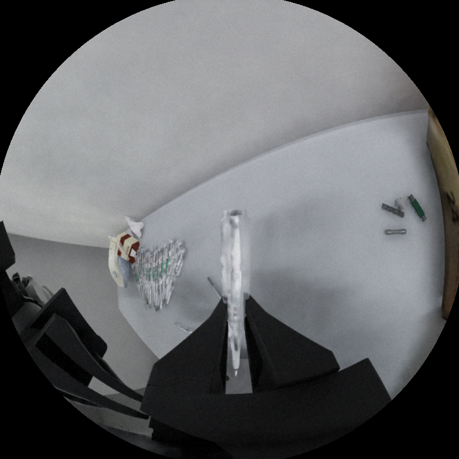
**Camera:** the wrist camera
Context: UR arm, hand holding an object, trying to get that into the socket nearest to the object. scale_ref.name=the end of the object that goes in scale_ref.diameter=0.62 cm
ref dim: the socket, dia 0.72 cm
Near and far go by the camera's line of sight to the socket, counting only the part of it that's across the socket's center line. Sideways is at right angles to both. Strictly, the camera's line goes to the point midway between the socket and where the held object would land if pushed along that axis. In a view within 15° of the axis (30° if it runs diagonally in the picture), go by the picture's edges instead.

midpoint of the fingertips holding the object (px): (235, 300)
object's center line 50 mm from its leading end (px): (235, 343)
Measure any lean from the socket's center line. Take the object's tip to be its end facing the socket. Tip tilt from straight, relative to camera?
10.2° away from the camera.
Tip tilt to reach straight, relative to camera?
10.2° toward the camera.
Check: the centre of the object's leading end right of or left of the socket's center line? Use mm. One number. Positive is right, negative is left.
6
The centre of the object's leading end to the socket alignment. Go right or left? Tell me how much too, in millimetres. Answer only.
left, 6 mm
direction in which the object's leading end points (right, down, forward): [0.02, 0.99, 0.14]
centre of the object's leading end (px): (235, 375)
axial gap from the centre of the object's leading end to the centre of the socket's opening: 10 mm
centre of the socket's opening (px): (225, 378)
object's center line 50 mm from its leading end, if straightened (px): (258, 344)
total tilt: 19.9°
